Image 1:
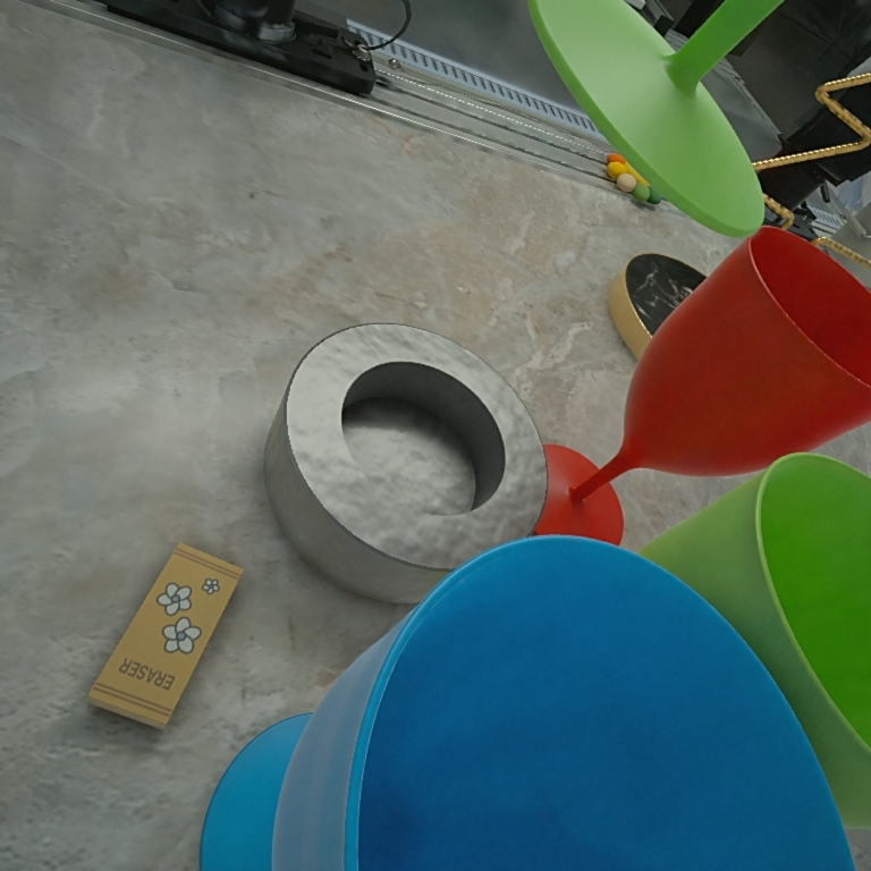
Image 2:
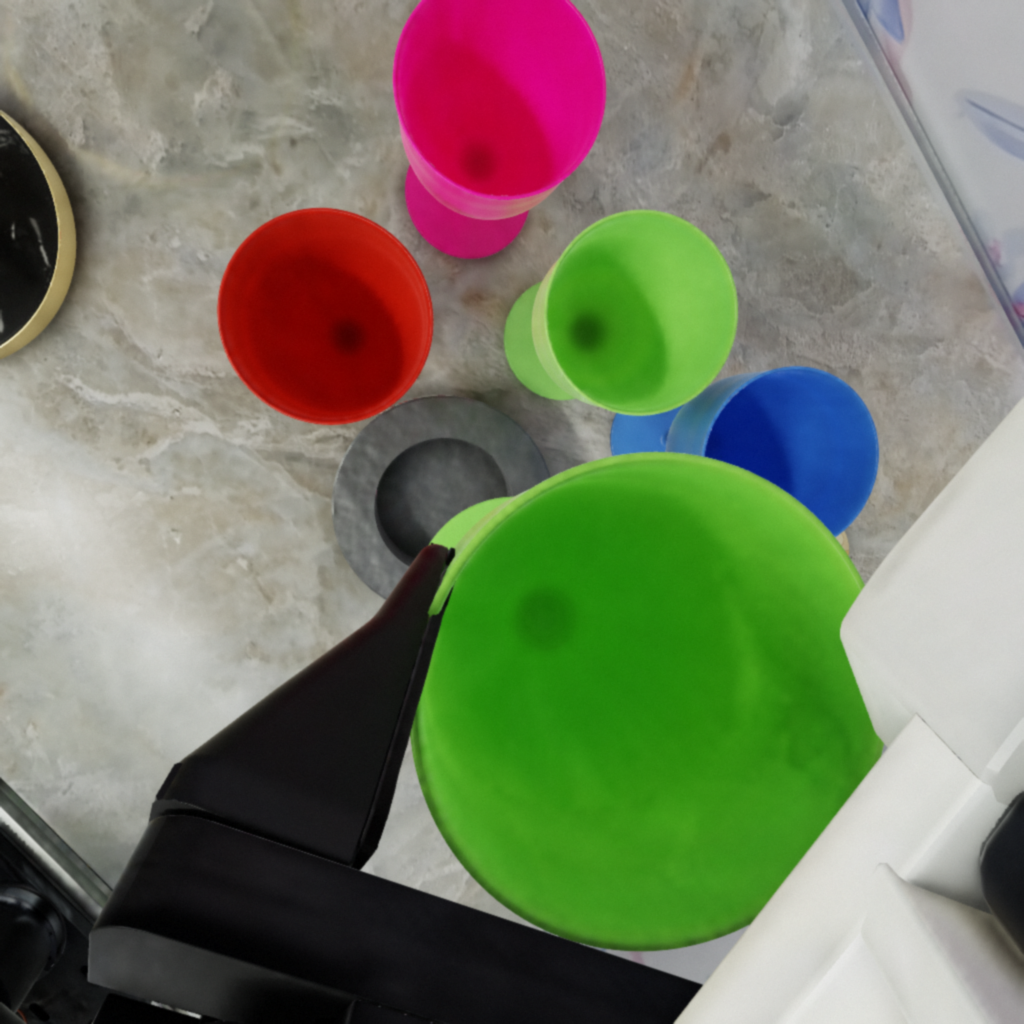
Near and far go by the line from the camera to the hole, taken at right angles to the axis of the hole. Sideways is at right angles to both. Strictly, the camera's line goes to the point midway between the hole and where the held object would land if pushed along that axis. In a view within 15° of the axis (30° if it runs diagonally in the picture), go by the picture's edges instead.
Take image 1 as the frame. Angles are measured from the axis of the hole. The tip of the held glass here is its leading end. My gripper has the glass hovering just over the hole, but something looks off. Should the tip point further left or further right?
Further right.
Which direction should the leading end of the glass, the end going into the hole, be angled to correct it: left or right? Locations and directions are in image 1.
right
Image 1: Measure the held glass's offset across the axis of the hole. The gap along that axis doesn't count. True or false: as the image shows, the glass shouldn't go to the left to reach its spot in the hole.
True
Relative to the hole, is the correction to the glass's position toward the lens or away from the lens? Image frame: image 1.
Away from the lens
